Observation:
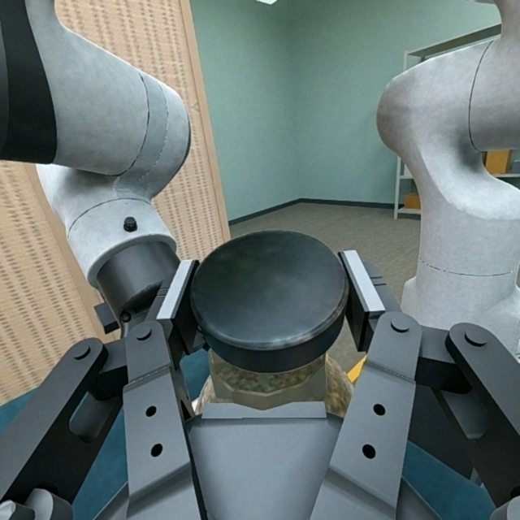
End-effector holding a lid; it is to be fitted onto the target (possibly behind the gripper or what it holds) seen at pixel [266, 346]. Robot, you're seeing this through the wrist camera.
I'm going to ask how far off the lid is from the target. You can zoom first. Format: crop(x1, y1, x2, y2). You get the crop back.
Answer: crop(170, 210, 440, 480)
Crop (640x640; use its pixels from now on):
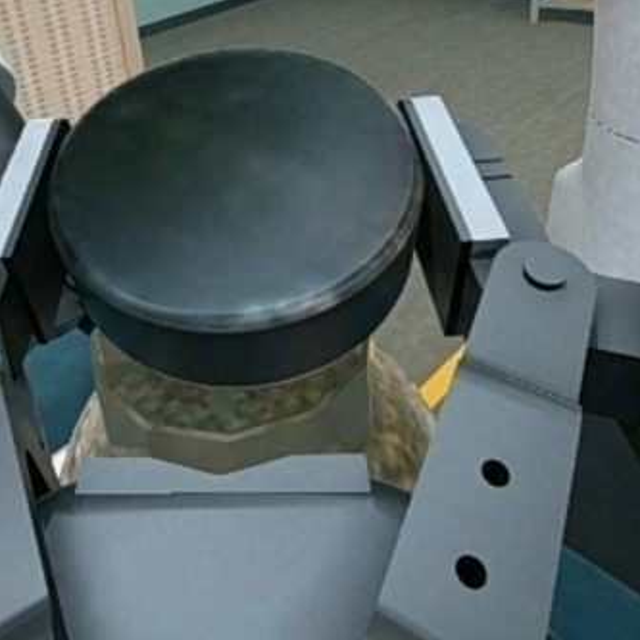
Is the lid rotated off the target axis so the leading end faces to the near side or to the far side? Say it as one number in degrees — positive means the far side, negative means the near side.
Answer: +20
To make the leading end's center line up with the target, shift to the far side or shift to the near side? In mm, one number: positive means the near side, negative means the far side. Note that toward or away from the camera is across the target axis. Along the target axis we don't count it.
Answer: +1
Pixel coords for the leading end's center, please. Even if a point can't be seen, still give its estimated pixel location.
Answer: (239, 227)
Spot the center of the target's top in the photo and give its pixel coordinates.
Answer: (228, 323)
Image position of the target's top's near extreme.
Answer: (242, 440)
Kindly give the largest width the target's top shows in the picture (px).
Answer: 284
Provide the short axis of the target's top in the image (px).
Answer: 194
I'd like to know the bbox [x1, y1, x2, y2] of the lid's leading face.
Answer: [74, 114, 411, 391]
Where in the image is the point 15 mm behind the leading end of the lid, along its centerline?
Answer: (232, 176)
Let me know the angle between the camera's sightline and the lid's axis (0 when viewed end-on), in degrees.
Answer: 38
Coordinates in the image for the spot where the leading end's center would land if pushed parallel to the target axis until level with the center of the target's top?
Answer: (250, 318)
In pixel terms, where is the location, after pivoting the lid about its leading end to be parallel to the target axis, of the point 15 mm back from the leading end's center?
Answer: (230, 159)
